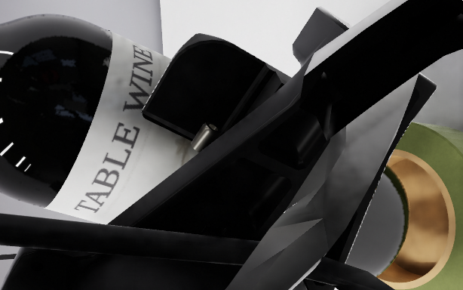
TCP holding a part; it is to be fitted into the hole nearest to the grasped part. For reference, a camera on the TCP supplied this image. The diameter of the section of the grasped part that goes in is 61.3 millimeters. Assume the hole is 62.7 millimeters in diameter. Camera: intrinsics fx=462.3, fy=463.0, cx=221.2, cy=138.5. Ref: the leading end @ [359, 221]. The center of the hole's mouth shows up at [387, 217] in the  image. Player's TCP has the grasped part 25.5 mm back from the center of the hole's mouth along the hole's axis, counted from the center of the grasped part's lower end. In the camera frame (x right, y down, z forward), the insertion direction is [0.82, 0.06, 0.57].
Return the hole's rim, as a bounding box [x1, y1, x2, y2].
[339, 155, 448, 282]

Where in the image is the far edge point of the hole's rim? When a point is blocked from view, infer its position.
[339, 221]

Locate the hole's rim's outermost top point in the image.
[379, 155]

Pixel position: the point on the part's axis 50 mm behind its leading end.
[276, 190]

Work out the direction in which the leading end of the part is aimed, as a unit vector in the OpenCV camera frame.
[0.83, 0.33, 0.45]

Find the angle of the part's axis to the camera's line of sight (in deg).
44.3°

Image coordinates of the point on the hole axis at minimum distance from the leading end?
[354, 219]

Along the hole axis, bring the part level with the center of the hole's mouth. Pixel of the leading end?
[393, 218]

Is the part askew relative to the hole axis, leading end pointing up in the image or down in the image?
down

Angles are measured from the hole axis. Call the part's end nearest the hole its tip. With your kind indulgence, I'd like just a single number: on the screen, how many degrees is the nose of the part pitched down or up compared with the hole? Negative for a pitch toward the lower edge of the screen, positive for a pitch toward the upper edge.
-17.1°

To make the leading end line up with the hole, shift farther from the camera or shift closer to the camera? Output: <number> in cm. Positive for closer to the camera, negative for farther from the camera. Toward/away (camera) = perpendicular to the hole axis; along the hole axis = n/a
-0.29

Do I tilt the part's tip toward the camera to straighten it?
No.

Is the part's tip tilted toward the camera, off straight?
Yes.
